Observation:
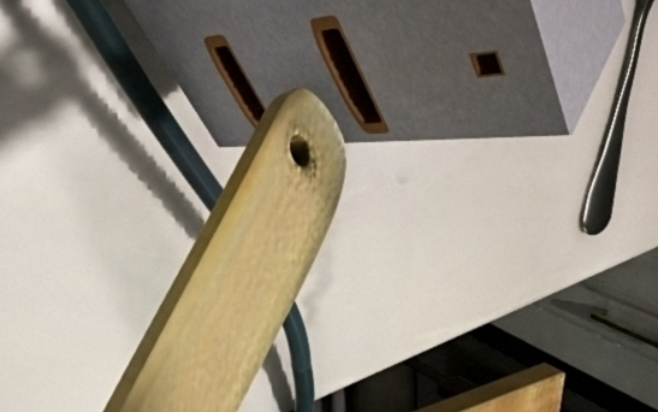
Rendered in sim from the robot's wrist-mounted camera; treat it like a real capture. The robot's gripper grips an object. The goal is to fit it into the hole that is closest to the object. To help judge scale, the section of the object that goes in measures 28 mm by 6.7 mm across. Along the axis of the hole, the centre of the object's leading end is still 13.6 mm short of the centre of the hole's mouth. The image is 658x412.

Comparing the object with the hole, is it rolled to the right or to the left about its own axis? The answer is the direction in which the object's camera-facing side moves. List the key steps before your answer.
Across its leading end, its midline runs from (306, 91) to (336, 138)
Matched to the hole, that would run from (309, 90) to (333, 138)
So it's rolled about 7° to the left
Answer: Left

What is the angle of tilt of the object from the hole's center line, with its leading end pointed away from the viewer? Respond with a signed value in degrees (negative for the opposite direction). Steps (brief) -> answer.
If it were straight, the object would be seen about 51° from end-on
It's seen about 43° from end-on
Its back end leans 51 - 43 = 8° toward the viewer, so its leading end points away from the viewer
Answer: 8

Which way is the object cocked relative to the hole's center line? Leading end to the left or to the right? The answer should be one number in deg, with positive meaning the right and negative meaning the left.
-6

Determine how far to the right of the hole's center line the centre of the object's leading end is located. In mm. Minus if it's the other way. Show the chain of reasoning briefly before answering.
Leading end at (321, 115), hole at (348, 78)
Gap along the axis ≈ 13.6 mm
Pushed straight in, it lands at (346, 78)
Its miss has a component of 1.8 px to the left
Scale that way ≈ 4.03 px/mm
Offset = 1.8 / 4.03 = 0.4 mm
Answer: -0.4

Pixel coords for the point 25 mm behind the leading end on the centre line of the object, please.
(287, 185)

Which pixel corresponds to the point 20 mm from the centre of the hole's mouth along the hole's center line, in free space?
(311, 133)

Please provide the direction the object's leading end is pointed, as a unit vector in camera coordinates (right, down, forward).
[0.37, -0.75, 0.55]

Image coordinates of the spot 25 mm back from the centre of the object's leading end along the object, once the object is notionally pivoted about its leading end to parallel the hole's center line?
(271, 188)
